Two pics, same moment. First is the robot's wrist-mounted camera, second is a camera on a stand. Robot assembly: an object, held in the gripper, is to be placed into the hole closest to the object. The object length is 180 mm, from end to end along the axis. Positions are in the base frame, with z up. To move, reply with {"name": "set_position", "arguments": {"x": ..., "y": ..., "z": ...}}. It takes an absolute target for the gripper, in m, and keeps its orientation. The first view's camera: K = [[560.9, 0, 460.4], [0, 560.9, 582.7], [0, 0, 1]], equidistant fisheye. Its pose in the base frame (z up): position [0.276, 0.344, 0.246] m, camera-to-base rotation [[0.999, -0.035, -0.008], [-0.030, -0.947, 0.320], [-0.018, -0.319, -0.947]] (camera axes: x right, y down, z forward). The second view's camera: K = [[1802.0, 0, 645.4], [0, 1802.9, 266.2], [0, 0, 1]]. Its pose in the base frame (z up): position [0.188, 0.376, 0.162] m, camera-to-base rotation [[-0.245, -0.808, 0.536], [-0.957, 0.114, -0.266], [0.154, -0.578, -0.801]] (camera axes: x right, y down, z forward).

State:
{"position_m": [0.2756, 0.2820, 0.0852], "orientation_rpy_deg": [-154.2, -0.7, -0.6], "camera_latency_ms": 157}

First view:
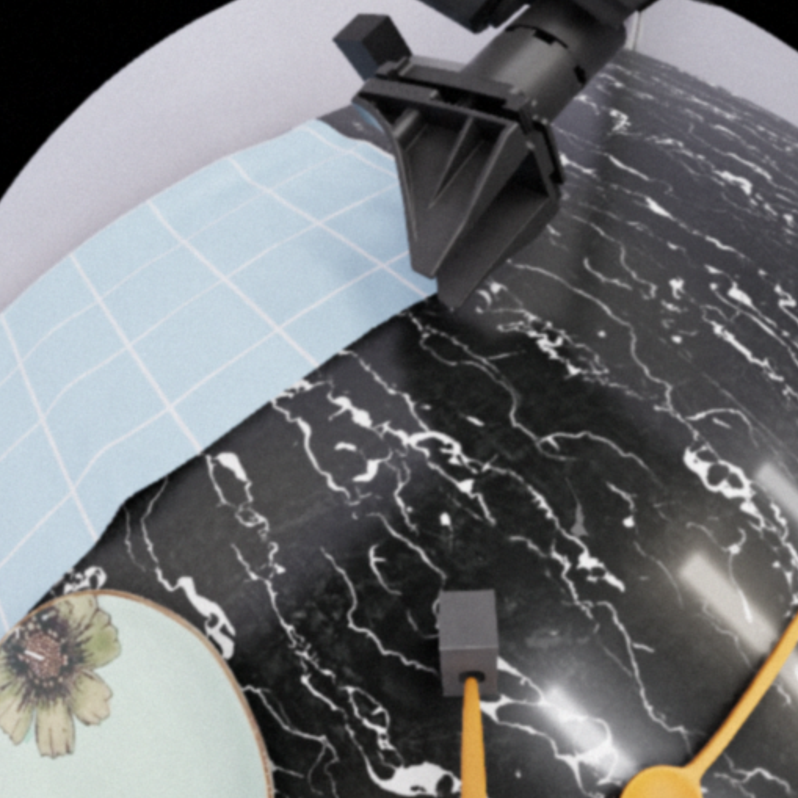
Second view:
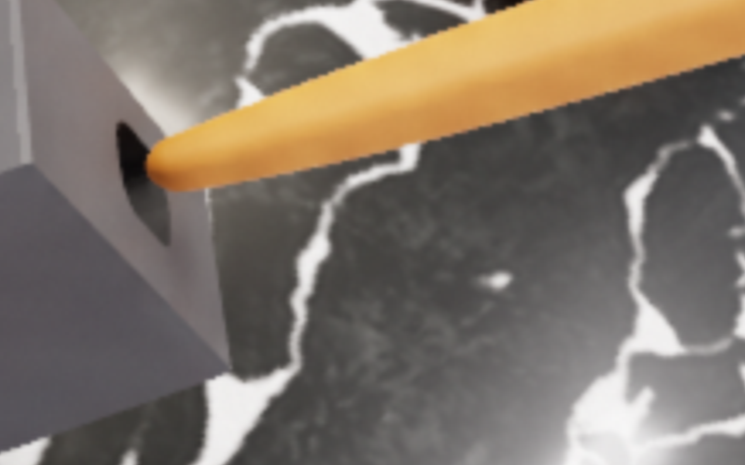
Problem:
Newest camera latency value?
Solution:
157 ms
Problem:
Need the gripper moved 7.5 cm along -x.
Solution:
{"name": "set_position", "arguments": {"x": 0.2006, "y": 0.2820, "z": 0.0852}}
